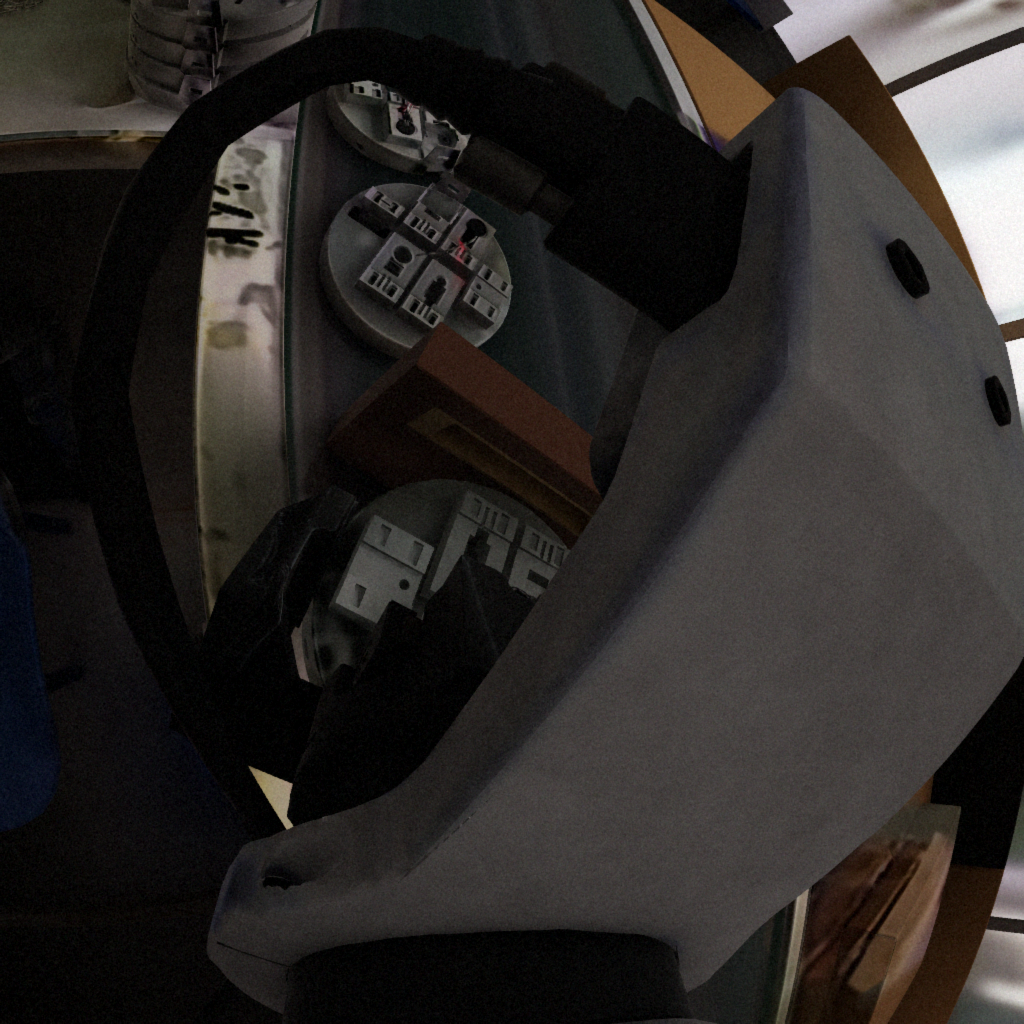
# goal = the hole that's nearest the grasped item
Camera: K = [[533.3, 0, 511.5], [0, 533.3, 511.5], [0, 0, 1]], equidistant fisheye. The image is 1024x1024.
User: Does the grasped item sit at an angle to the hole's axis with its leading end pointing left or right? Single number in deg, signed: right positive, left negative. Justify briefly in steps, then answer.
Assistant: Leading end at (508, 507)
20 mm back along its center line: (494, 551)
If it were straight, that would be at (489, 555)
The difference has a component of 3.4 px right
At about 2.8 px/mm, that's 3.4 / 2.8 = 1.2 mm
Its rear end leans asin(1.2 / 20) = 3° that way, so its leading end points left
=> -3
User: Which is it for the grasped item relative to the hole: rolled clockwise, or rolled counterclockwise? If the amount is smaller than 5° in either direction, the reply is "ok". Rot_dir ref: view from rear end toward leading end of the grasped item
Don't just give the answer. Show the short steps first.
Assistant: Across its leading end, its midline runs from (481, 490) to (534, 523)
Matched to the hole, that would run from (483, 489) to (532, 524)
So it's rolled about 7° counterclockwise
=> counterclockwise
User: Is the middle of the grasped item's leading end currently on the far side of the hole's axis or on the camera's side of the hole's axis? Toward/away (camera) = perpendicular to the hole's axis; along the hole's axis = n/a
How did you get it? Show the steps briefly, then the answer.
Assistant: Leading end at (508, 507), hole at (523, 484)
Gap along the axis ≈ 4.2 mm
Pushed straight in, it lands at (512, 497)
Its miss has a component of 16.1 px away from the camera
Scale that way ≈ 1.09 px/mm
Offset = 16.1 / 1.09 = 14.8 mm
=> far side
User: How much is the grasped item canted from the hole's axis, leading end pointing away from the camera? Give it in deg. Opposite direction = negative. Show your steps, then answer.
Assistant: Leading end at (508, 507)
20 mm back along its center line: (494, 551)
If it were straight, that would be at (489, 555)
The difference has a component of 3.7 px towards the camera
At about 0.78 px/mm, that's 3.7 / 0.78 = 4.7 mm
Its rear end leans asin(4.7 / 20) = 14° that way, so its leading end points away from the camera
=> 14
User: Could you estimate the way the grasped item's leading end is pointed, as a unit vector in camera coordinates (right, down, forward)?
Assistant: [0.24, -0.79, 0.57]
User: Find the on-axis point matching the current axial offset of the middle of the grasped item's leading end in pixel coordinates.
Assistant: (519, 494)
